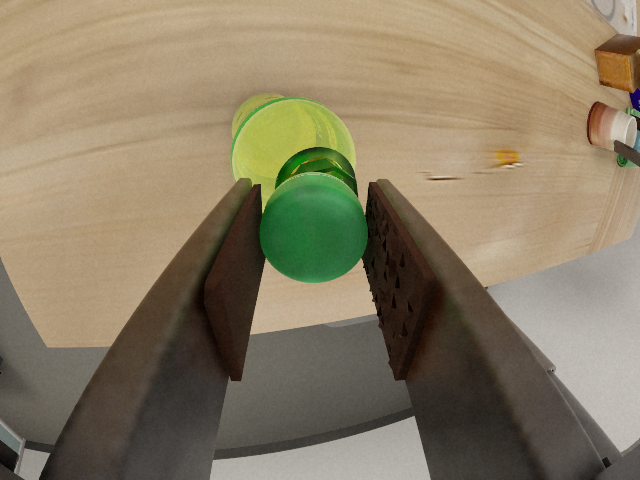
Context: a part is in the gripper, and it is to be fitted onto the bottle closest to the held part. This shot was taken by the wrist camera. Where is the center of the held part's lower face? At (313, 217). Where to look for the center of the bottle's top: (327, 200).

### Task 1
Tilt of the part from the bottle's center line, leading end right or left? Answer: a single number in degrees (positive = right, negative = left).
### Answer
14
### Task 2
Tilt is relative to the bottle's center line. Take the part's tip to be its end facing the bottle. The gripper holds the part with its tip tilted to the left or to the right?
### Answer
The tip is tilted to the right.
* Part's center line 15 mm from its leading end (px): (313, 240)
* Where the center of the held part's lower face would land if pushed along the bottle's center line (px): (305, 204)
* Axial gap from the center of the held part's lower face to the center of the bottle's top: 11.2 mm
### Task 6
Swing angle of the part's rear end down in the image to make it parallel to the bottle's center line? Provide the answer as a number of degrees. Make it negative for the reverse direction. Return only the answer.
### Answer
2
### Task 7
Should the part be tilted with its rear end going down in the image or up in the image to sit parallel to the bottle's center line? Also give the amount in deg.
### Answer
Down, 2 degrees
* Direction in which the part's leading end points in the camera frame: [-0.02, -0.46, 0.89]
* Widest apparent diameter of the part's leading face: 94 px
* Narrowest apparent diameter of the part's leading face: 86 px
